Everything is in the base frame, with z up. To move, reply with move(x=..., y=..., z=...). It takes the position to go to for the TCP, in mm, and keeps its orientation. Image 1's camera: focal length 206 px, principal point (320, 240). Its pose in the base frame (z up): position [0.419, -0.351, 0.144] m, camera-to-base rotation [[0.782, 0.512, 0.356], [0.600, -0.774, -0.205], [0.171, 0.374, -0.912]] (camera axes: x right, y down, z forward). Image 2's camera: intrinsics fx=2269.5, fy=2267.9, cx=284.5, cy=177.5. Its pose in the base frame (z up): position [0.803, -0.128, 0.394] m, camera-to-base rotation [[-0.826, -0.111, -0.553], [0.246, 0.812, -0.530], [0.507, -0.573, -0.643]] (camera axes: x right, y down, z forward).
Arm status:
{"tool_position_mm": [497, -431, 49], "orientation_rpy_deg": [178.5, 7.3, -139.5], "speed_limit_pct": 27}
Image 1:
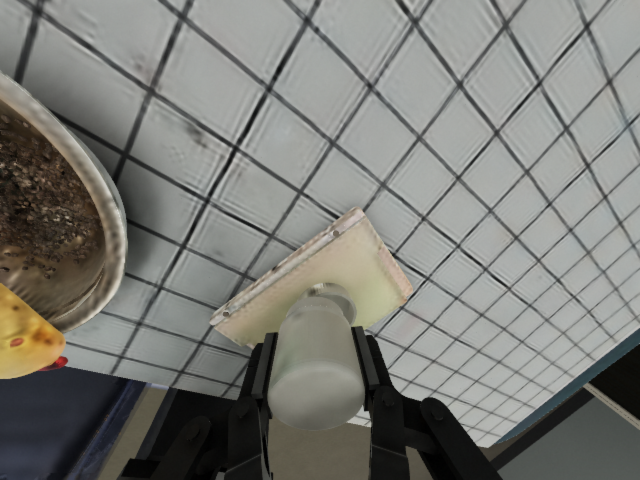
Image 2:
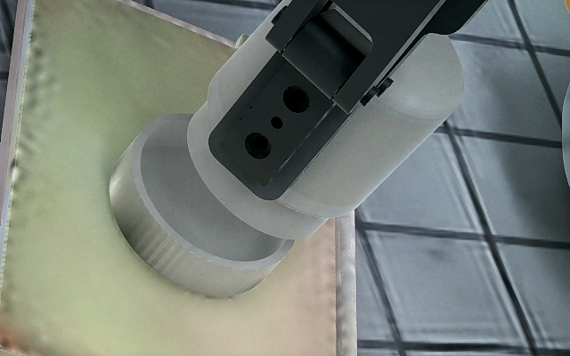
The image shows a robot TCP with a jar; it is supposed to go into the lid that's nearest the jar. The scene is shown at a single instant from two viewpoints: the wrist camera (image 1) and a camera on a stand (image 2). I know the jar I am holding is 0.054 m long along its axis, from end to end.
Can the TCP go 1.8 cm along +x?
move(x=515, y=-431, z=49)
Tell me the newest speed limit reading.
27%
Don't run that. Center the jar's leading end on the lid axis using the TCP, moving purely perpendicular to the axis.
move(x=507, y=-428, z=49)
